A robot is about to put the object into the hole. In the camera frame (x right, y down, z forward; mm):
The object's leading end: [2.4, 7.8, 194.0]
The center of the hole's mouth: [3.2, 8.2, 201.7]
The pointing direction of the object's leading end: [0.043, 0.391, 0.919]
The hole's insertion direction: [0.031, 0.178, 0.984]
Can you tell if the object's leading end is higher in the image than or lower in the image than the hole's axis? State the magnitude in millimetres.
1.0 mm lower

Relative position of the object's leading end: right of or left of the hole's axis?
Left

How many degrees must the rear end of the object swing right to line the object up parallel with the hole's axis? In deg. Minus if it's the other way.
+1

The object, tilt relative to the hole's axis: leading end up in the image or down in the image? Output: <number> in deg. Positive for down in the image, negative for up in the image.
+13
